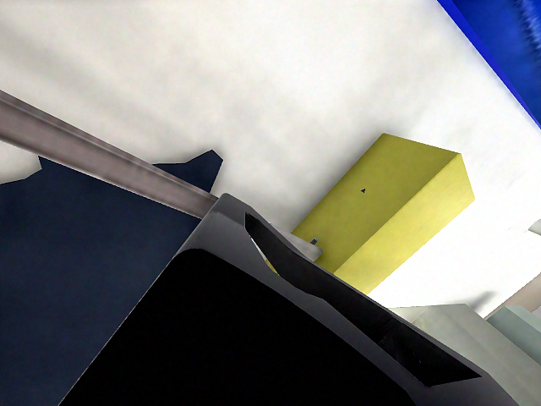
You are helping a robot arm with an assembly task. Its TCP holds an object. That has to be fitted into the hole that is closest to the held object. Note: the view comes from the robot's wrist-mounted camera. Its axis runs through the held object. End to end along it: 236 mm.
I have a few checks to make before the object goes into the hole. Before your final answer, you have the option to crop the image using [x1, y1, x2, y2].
[260, 200, 360, 300]
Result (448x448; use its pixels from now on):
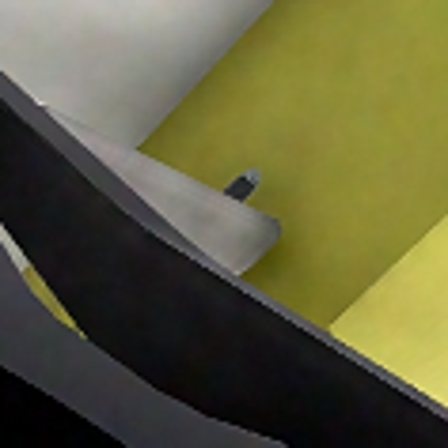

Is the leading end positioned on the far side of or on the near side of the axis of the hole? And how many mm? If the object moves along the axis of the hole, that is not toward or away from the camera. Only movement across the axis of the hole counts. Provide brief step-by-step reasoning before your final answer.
Leading end at (257, 251), hole at (225, 203)
Gap along the axis ≈ 0.3 mm
Pushed straight in, it lands at (258, 251)
Its miss has a component of 51.6 px to the near side
Scale that way ≈ 5.44 px/mm
Offset = 51.6 / 5.44 = 9.5 mm
Final answer: 9.5 mm to the near side

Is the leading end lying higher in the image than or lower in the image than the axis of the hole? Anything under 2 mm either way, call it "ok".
Lower

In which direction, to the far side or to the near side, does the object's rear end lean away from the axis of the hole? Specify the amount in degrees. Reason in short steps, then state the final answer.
Leading end at (257, 251)
10 mm back along its center line: (218, 234)
If it were straight, that would be at (215, 228)
The difference has a component of 5.0 px to the near side
At about 5.76 px/mm, that's 5.0 / 5.76 = 0.9 mm
Its rear end leans asin(0.9 / 10) = 5° that way, so its leading end points to the far side
Final answer: 5 degrees to the near side

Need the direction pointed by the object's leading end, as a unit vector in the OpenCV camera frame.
[0.68, 0.40, 0.62]

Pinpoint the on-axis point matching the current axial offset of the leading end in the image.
(224, 202)
